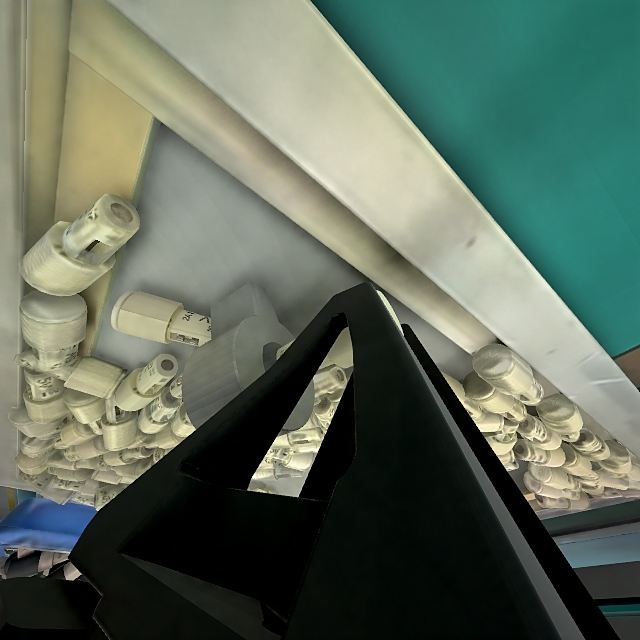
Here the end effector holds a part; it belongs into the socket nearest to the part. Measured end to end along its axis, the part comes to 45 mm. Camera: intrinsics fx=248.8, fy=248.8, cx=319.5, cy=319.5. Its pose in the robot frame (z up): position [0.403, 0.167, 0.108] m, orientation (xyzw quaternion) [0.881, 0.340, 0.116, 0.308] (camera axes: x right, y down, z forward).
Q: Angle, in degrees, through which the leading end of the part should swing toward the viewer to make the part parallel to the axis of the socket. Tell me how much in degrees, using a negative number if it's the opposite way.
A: 3
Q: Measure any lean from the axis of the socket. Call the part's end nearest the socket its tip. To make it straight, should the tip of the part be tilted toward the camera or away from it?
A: The tip should be tilted 3° toward the camera.
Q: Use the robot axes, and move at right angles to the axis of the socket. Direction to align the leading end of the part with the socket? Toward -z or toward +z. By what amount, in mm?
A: 0 mm
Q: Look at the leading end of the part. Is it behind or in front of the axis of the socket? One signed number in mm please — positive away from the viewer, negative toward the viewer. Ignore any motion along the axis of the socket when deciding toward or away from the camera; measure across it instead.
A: 0
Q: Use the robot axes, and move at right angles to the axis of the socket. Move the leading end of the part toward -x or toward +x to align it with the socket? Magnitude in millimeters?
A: 0 mm
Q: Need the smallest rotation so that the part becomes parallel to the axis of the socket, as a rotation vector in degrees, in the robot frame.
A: [-2, 1, -2]
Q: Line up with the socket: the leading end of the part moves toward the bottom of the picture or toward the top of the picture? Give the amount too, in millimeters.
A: 0 mm
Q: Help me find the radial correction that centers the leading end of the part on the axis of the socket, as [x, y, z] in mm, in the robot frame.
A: [-0.4, 0.1, 0.3]
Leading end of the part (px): (286, 365)
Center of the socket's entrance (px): (281, 367)
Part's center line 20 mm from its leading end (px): (328, 345)
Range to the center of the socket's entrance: 10.1 cm
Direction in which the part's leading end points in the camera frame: [-0.80, 0.44, 0.41]
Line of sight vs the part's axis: 55°
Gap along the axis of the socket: 2 mm
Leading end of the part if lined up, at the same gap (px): (285, 365)
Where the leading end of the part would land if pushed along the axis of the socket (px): (281, 367)
